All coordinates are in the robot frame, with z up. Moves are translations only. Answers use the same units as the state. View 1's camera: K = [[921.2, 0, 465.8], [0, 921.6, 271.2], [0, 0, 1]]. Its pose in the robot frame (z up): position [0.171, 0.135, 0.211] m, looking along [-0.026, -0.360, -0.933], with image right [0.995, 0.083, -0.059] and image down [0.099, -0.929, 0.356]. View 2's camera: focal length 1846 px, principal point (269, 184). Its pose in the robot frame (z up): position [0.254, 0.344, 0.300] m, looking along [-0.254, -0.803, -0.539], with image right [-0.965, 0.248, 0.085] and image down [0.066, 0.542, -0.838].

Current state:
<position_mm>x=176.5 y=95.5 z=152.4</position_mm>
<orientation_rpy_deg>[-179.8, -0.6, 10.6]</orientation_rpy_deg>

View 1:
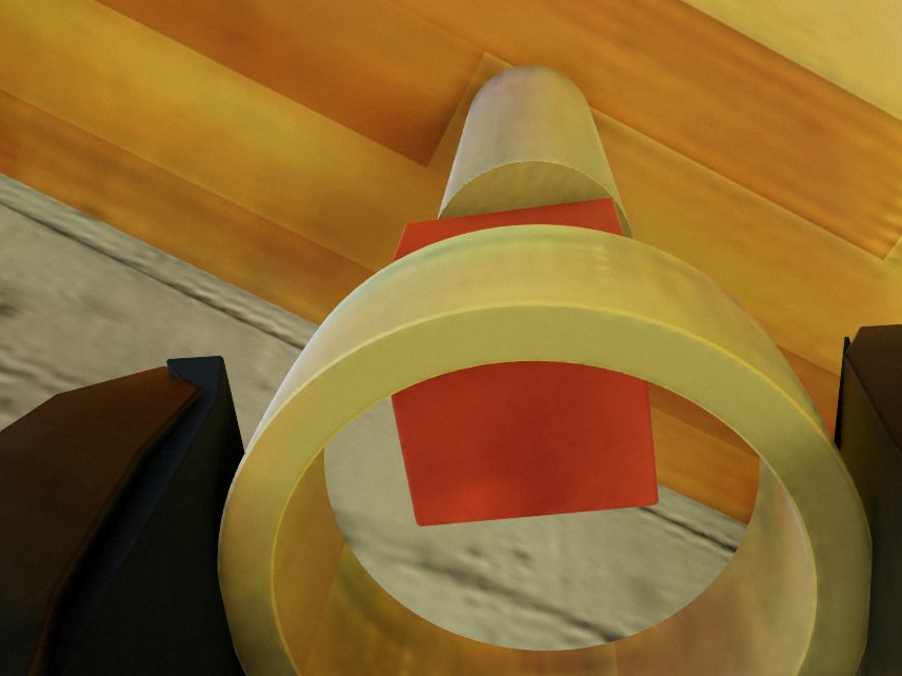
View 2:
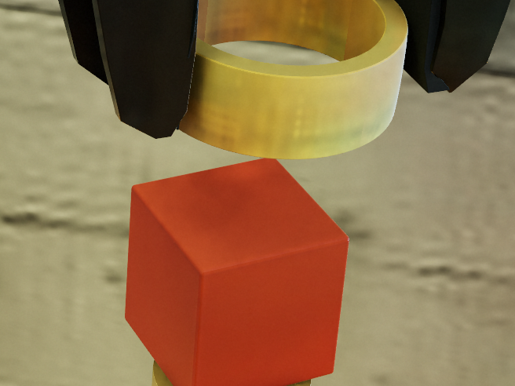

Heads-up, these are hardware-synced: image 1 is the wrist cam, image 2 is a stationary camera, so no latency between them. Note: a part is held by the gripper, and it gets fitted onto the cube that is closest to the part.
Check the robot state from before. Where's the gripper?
x=176.5 y=95.5 z=152.4
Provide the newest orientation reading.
[-179.8, -0.6, 10.6]
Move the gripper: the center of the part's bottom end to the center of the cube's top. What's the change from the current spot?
x=-0.2 y=-12.3 z=-31.3
